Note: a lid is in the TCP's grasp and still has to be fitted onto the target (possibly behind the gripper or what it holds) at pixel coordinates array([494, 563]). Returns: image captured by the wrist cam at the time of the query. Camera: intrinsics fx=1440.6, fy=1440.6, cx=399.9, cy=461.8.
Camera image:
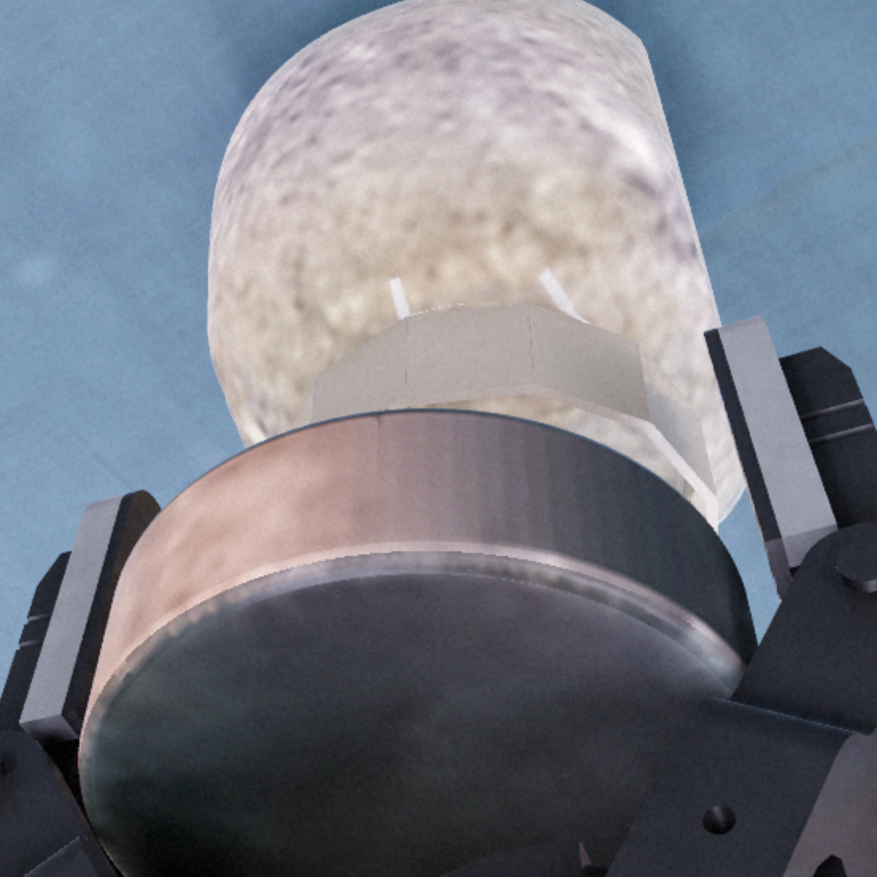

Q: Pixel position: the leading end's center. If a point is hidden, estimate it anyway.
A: [429, 650]

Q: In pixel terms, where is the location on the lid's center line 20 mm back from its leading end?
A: [428, 808]

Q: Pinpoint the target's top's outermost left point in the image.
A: [271, 566]

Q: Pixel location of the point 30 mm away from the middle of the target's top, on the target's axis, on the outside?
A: [502, 748]

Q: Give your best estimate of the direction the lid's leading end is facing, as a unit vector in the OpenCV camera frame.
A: [0.02, -0.64, 0.77]

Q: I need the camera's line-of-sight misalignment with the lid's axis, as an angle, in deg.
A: 47.2°

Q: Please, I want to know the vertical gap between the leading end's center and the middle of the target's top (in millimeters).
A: 32.6 mm

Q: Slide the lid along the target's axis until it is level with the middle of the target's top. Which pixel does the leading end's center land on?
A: [431, 449]

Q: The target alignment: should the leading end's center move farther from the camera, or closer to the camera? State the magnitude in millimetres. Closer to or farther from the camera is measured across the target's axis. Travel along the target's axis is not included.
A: farther, 19.4 mm

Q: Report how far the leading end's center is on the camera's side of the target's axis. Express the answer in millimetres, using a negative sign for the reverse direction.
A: 19.4

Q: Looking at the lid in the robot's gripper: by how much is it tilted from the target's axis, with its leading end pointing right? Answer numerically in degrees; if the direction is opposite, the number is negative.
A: -0.2

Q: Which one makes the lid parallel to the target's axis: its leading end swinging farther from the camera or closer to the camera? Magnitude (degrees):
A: closer, 0.5°
